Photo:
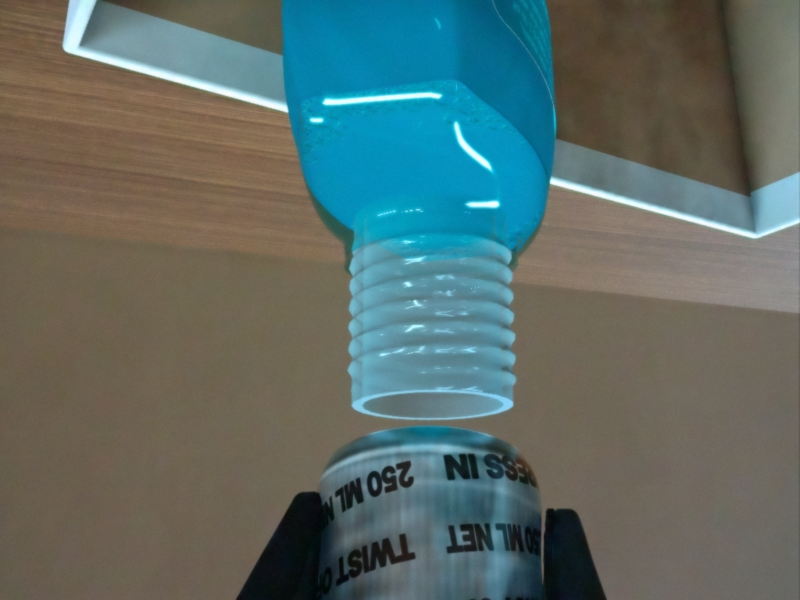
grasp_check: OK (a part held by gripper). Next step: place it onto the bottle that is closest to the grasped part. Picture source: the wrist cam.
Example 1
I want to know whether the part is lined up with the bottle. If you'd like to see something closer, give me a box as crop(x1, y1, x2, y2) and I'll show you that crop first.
crop(300, 320, 580, 600)
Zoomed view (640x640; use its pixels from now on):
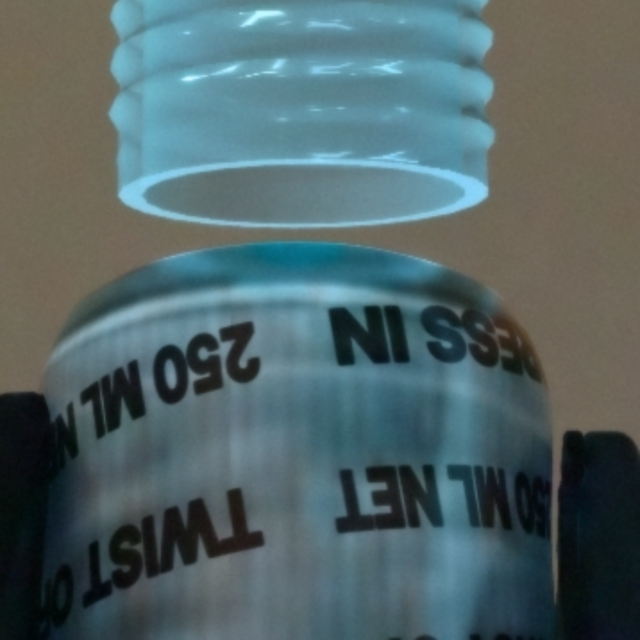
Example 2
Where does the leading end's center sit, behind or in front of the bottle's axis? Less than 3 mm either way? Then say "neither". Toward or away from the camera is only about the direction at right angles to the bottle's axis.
behind
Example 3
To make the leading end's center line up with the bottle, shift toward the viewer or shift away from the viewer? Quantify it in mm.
toward, 7.4 mm
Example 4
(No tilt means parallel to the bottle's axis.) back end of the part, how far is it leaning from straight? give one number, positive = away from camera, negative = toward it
-16°
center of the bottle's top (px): (303, 196)
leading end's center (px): (292, 337)
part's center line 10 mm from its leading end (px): (293, 485)
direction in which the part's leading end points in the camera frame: [0.01, -0.83, 0.55]
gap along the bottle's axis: 8.0 mm
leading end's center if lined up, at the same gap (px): (305, 323)
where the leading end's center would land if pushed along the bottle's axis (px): (291, 217)
